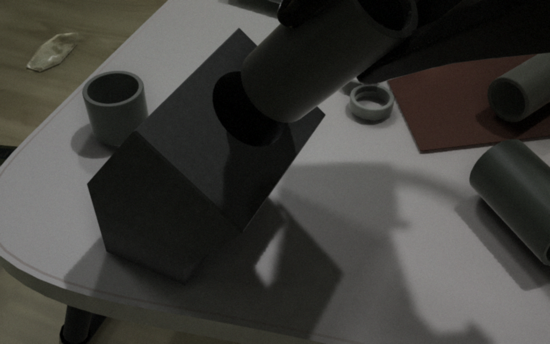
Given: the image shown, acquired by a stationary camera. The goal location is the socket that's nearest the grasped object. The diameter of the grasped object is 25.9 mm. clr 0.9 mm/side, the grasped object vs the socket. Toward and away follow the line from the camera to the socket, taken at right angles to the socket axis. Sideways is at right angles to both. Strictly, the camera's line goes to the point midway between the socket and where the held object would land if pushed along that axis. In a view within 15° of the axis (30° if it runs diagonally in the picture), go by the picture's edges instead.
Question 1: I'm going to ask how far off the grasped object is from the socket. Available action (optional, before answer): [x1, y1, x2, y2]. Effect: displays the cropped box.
[120, 0, 370, 250]
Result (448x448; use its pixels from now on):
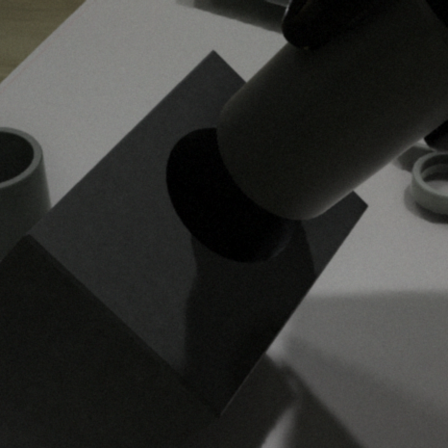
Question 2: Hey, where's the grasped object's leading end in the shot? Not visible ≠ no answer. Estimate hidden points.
(278, 154)
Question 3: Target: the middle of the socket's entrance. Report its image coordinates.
(232, 194)
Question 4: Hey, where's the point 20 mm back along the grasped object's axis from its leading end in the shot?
(345, 97)
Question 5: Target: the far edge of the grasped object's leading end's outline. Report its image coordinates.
(314, 122)
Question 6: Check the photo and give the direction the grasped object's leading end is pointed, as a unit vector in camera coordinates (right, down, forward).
[-0.55, 0.37, 0.75]
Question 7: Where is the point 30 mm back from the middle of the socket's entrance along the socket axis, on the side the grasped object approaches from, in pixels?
(326, 111)
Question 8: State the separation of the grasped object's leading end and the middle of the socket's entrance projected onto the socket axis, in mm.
13
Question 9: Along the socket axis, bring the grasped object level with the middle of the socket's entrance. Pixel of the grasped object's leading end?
(240, 188)
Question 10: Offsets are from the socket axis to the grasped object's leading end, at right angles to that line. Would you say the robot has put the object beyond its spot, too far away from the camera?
Yes
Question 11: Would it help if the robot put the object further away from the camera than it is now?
No
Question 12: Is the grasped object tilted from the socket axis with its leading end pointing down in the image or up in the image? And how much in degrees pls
0.6 degrees up
